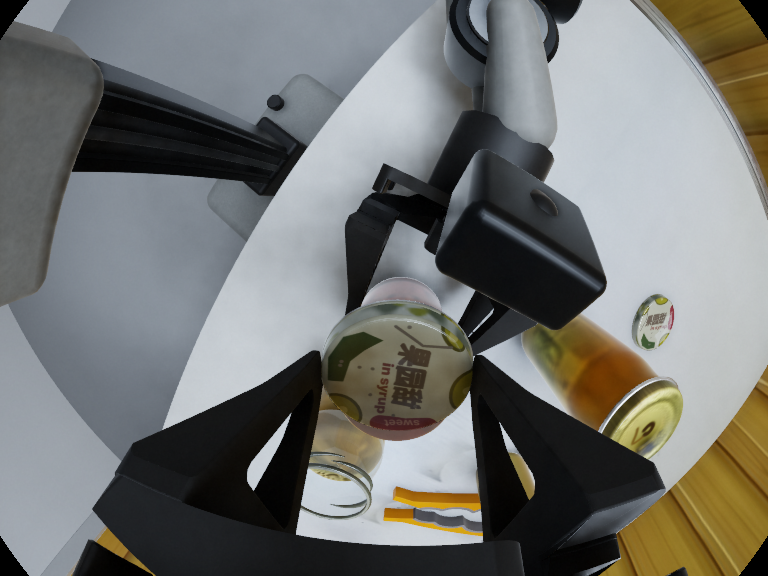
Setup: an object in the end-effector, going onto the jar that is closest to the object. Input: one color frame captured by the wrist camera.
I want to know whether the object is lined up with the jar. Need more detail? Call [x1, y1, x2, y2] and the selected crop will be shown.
[210, 110, 570, 470]
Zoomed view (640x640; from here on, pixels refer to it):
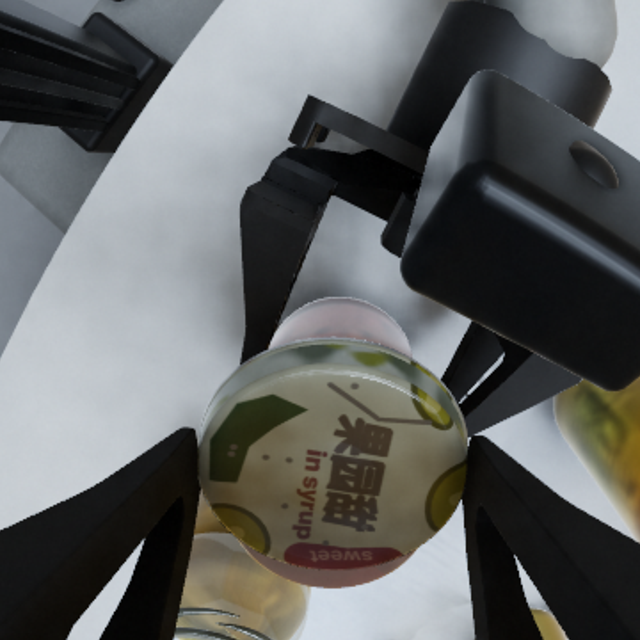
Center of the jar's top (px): (328,519)
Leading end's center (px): (332,456)
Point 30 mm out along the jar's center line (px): (322,601)
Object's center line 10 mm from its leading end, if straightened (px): (331,479)
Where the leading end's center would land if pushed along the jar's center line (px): (334,438)

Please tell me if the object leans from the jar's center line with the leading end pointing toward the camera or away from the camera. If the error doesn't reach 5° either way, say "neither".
Toward

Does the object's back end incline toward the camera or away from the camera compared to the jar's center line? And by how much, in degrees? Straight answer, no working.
Away, 9°

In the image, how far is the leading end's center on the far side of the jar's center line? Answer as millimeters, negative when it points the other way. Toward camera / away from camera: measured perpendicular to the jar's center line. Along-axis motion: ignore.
-23

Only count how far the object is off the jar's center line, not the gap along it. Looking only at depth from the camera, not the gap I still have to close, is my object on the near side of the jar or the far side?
It's on the near side.
